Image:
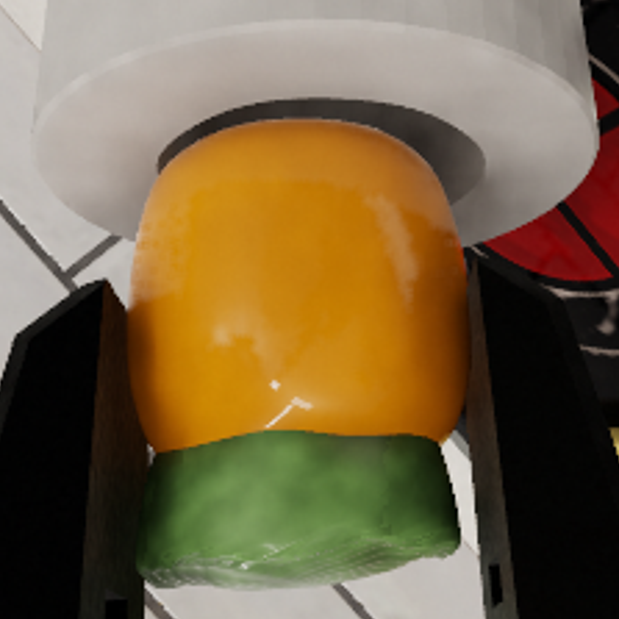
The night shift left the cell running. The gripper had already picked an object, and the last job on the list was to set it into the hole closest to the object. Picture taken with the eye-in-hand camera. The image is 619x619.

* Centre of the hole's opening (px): (324, 175)
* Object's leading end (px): (301, 164)
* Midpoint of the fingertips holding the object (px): (301, 305)
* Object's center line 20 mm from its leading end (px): (302, 323)
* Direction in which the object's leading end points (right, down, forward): [-0.06, -0.91, 0.41]
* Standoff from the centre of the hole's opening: 0 mm
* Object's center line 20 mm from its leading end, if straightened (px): (303, 322)
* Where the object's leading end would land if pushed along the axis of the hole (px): (301, 161)
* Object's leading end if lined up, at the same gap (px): (324, 177)

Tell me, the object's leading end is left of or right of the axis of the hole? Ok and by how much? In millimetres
3 mm left

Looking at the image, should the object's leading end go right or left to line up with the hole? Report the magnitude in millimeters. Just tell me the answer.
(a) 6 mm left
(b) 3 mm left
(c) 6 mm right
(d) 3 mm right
d

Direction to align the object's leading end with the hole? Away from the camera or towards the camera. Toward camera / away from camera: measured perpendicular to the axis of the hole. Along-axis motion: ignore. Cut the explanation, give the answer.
Away

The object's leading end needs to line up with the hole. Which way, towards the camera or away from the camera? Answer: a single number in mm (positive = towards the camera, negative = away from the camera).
-4

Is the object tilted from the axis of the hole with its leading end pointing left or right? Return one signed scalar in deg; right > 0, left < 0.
0.2

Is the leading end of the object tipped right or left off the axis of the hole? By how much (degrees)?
0.2° right

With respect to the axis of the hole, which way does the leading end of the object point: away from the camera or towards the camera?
Towards
